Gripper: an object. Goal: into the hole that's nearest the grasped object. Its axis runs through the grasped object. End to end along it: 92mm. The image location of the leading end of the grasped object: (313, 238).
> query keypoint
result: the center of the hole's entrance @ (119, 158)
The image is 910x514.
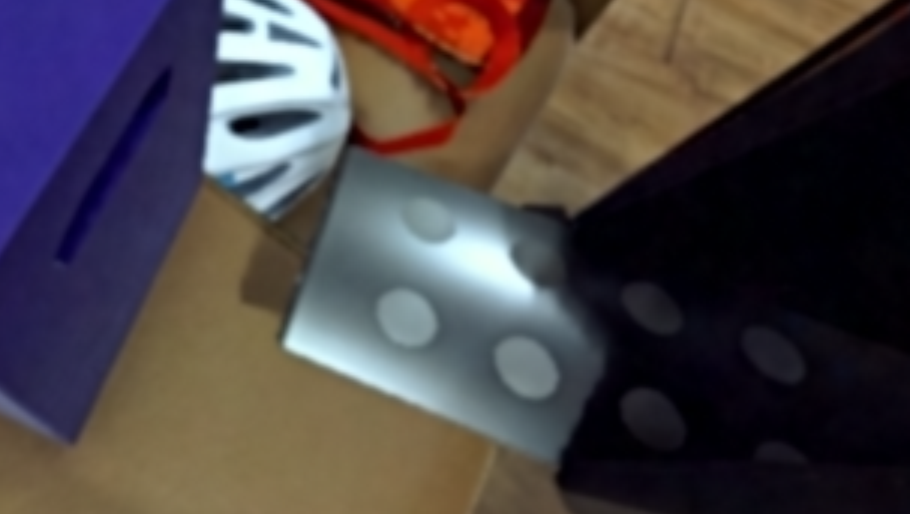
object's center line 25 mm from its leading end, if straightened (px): (489, 308)
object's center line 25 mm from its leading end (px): (489, 309)
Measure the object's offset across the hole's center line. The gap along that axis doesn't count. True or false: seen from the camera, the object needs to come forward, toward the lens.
True
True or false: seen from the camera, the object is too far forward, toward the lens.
False
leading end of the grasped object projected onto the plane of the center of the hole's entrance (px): (128, 164)
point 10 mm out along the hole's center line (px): (186, 185)
